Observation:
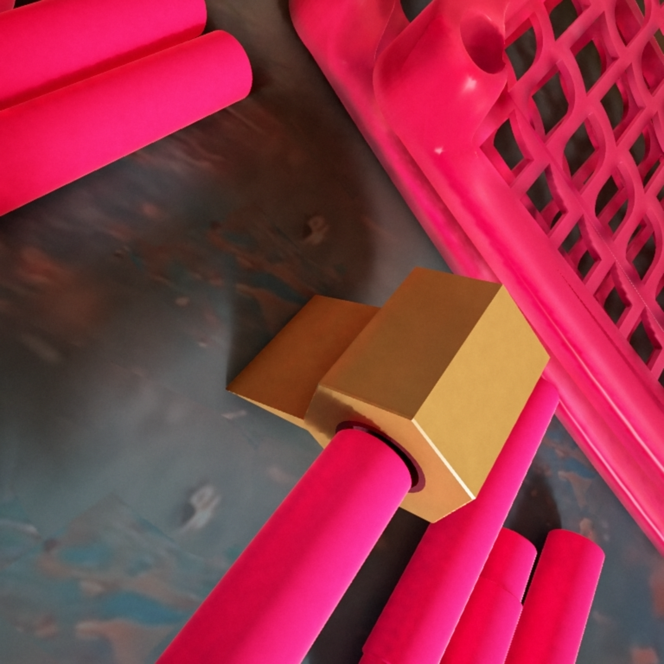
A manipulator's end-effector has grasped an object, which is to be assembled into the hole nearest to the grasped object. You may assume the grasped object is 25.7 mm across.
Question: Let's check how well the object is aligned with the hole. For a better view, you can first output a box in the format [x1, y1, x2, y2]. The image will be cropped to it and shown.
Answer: [170, 270, 550, 650]
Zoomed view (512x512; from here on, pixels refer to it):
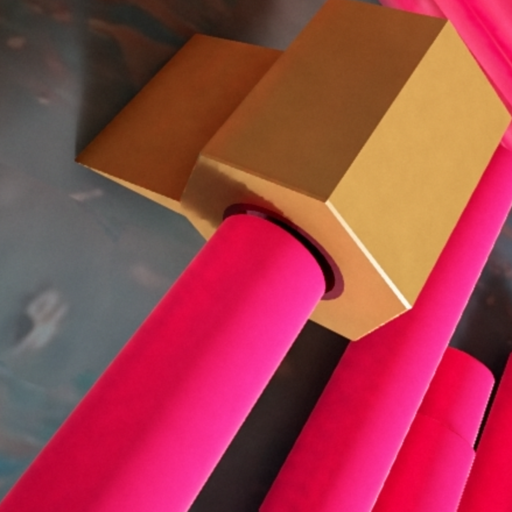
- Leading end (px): (272, 257)
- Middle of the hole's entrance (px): (281, 252)
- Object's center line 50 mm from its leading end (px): (123, 467)
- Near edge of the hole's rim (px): (296, 230)
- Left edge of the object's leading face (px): (223, 221)
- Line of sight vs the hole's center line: 66 degrees
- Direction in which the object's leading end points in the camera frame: [0.56, -0.59, 0.58]
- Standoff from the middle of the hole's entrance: 4 mm
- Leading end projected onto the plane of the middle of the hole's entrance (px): (283, 242)
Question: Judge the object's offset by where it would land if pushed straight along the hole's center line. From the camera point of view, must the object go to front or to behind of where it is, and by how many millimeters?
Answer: To behind, 5 mm
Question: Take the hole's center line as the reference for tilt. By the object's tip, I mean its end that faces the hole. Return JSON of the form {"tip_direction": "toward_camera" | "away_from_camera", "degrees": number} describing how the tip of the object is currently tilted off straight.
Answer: {"tip_direction": "away_from_camera", "degrees": 4}
